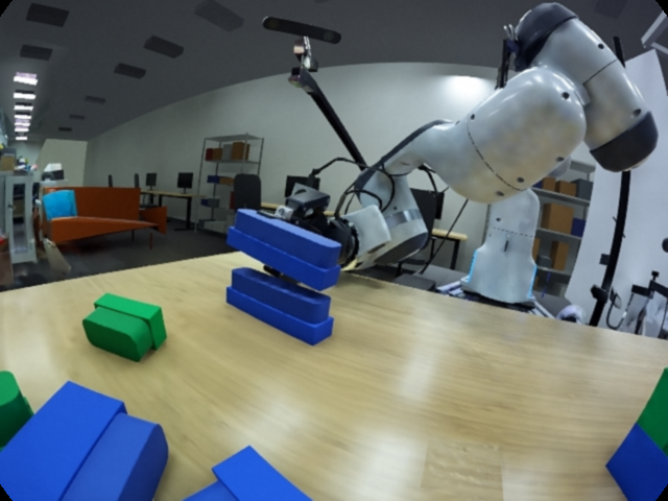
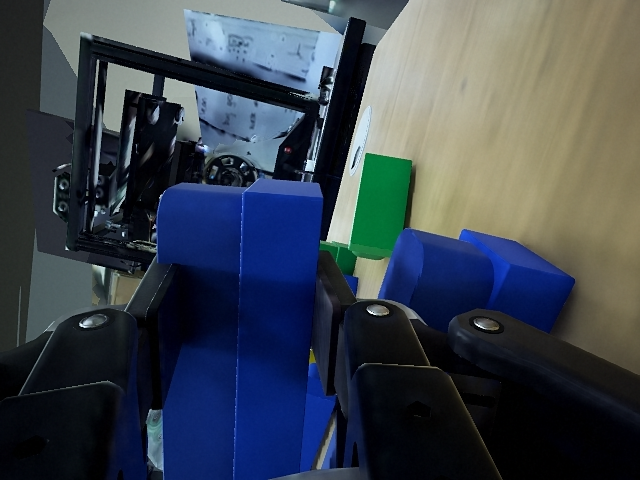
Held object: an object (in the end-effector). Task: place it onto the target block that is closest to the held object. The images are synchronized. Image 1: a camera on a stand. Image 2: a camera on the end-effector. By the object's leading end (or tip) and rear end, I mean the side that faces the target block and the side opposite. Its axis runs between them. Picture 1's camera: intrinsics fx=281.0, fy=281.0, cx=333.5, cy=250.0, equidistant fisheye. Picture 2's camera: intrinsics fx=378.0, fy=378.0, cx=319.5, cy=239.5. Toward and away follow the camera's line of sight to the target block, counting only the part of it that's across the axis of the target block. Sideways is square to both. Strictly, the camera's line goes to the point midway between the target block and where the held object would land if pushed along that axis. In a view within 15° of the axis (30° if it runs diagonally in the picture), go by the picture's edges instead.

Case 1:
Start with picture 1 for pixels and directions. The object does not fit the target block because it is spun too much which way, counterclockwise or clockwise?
counterclockwise

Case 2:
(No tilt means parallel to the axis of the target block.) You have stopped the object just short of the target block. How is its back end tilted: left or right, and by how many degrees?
Right, 7°

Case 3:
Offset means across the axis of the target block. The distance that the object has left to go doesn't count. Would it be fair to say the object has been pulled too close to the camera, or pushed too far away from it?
pushed

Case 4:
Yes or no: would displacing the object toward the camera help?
Yes

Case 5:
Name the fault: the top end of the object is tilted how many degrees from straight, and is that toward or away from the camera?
6 degrees toward the camera

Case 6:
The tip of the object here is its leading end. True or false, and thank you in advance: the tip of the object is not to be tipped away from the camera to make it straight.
True
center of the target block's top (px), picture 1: (276, 282)
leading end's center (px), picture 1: (276, 262)
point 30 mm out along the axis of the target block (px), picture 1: (278, 253)
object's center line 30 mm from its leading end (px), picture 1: (282, 234)
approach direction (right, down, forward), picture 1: [-0.13, 0.98, 0.18]
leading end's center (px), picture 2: (303, 388)
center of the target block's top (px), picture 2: (355, 402)
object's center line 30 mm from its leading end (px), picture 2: (208, 383)
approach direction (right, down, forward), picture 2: [0.97, 0.22, 0.10]
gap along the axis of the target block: 19.2 mm
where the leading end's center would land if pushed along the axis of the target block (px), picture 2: (361, 398)
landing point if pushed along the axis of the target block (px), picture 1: (275, 280)
